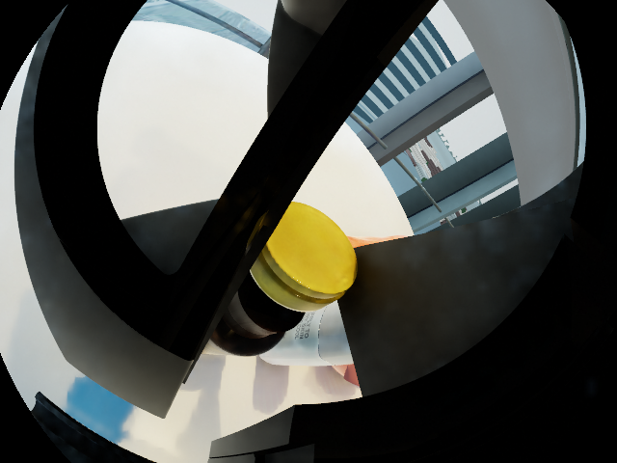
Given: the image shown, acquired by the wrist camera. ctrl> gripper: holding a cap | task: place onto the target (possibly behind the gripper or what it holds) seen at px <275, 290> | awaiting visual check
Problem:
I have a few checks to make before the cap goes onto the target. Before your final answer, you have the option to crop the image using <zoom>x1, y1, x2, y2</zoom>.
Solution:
<zoom>160, 130, 370, 340</zoom>
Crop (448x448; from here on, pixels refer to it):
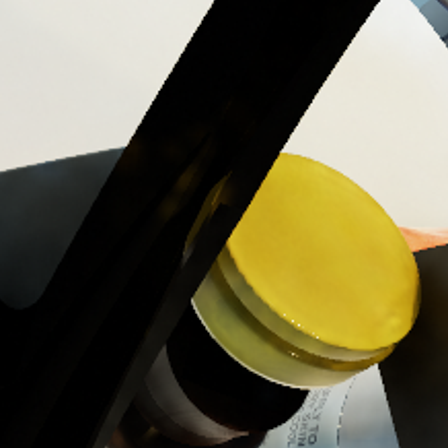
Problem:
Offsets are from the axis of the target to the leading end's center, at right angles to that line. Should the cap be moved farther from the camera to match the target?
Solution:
No
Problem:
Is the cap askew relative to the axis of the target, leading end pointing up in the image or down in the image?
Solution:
Down
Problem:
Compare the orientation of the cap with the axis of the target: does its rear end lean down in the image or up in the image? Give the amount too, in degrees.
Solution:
Up, 12.2°
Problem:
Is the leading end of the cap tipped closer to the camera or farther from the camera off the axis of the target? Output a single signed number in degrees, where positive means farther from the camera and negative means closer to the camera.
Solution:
1.0
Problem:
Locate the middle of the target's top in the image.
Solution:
(246, 343)
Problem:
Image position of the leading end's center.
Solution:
(288, 284)
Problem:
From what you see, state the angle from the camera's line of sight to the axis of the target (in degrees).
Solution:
36.9°
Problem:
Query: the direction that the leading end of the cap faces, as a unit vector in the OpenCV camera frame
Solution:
[-0.53, 0.60, 0.60]
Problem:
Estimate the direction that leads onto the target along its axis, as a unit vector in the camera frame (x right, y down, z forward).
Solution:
[-0.65, 0.43, 0.62]
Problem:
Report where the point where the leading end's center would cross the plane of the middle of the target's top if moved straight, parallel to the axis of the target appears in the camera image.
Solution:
(265, 296)
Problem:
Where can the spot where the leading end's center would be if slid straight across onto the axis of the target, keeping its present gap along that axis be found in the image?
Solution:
(270, 333)
